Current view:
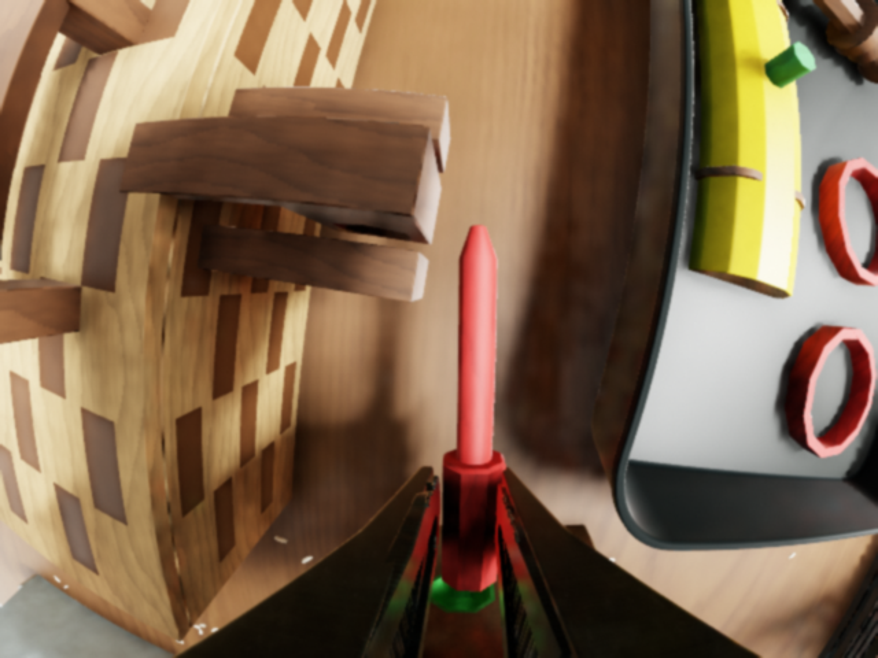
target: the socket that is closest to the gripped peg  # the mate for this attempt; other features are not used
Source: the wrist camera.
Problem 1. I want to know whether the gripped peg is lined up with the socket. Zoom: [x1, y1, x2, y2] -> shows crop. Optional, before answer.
[320, 370, 580, 630]
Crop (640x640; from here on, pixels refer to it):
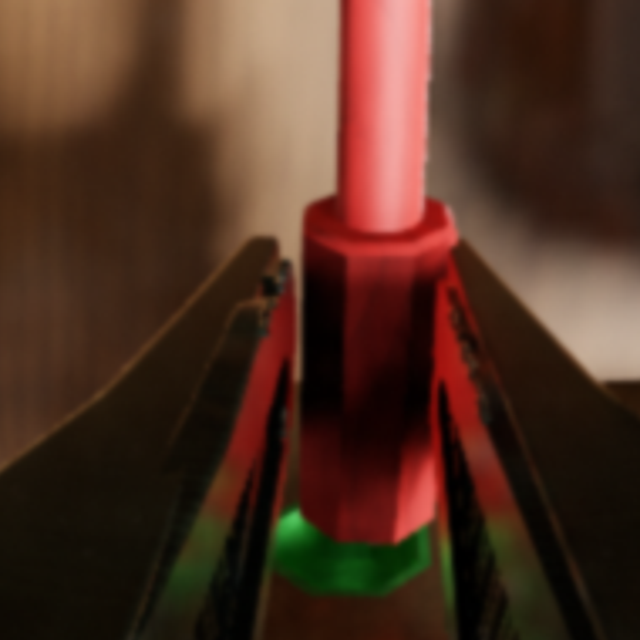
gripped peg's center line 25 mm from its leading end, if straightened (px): (378, 312)
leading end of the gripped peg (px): (365, 506)
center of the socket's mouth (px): (347, 541)
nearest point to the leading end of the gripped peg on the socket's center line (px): (350, 495)
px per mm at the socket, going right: 8.9
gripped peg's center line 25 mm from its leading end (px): (374, 315)
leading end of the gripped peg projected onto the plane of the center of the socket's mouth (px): (362, 552)
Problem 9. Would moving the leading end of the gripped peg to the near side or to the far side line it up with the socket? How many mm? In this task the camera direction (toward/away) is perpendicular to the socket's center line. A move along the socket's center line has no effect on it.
2 mm to the far side
